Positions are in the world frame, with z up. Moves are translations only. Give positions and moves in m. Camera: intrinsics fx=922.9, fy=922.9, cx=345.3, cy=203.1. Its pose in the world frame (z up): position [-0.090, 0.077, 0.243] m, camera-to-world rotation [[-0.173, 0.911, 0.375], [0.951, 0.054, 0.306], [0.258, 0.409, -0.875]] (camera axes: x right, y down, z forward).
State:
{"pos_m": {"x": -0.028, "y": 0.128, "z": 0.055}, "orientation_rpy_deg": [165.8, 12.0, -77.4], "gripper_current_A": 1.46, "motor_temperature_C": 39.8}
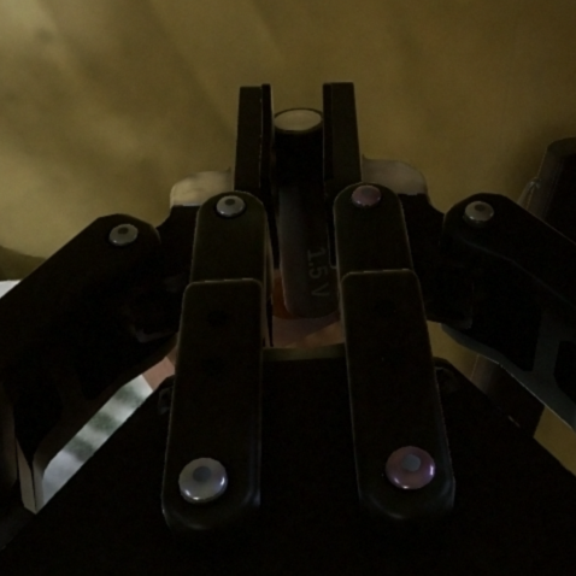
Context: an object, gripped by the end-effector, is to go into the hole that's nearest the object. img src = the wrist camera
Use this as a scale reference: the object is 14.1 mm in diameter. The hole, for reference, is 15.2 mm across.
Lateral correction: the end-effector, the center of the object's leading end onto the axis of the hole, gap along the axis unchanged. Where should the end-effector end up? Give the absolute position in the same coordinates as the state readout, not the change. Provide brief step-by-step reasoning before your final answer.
Now at {"x": -0.028, "y": 0.128, "z": 0.055}
Move by {"x": 0.000, "y": -0.005, "z": -0.005}
x: -0.028 + 0.000 = -0.028
y: 0.128 - 0.005 = 0.123
z: 0.055 - 0.005 = 0.050
So: {"x": -0.028, "y": 0.123, "z": 0.050}
